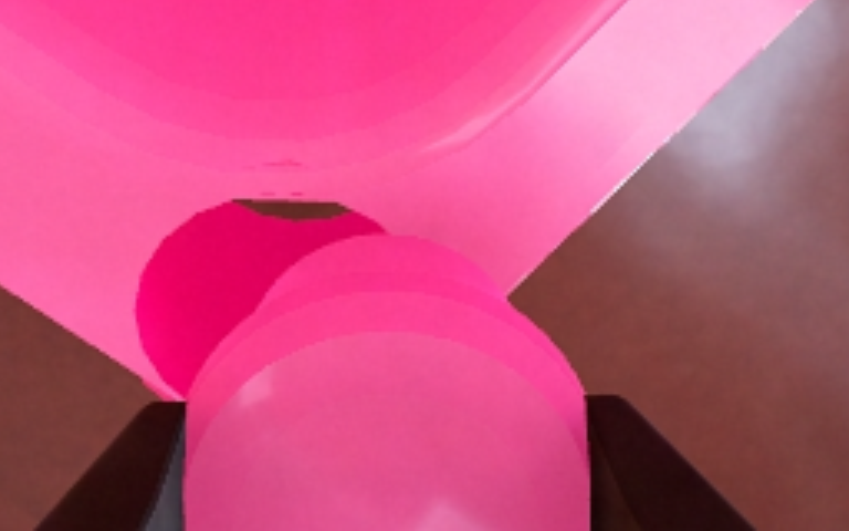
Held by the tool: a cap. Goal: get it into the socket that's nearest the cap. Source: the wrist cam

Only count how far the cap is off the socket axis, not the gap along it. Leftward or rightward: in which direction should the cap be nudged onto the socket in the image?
Leftward
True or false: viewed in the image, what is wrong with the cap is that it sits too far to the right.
True
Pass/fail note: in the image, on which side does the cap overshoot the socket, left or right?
Right
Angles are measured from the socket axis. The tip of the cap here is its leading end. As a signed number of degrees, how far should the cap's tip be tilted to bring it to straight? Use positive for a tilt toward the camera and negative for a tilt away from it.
+10°
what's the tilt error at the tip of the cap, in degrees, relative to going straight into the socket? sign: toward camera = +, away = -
-10°
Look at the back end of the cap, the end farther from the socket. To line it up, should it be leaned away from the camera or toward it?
Away
